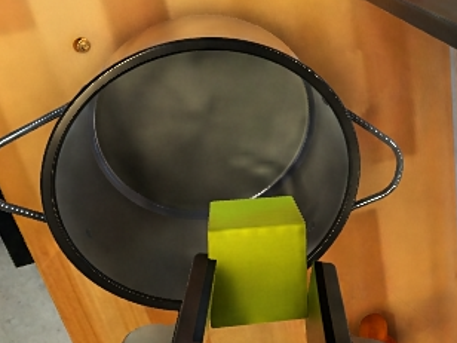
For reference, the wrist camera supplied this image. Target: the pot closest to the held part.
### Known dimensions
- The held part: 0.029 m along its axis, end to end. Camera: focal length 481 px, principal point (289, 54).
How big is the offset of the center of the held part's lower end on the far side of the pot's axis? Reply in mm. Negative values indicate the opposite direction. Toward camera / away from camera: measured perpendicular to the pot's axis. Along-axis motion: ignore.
2
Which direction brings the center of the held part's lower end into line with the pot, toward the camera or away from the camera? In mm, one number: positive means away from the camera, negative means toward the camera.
-2
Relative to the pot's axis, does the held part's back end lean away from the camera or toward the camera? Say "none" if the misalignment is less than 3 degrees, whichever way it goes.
toward
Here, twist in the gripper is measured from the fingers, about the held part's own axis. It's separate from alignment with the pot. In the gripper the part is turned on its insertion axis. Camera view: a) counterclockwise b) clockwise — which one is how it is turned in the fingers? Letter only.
a
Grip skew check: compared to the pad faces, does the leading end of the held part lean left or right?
left
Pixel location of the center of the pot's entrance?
(210, 189)
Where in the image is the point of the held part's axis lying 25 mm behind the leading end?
(257, 269)
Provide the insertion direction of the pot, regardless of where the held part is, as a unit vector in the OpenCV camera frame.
[-0.19, -0.32, 0.93]
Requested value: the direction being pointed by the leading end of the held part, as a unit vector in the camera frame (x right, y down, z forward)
[-0.14, 0.00, 0.99]
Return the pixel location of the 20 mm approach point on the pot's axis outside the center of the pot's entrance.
(212, 220)
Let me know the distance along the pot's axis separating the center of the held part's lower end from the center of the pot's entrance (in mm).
31 mm
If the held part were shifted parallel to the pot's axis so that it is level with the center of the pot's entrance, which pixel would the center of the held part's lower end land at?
(243, 187)
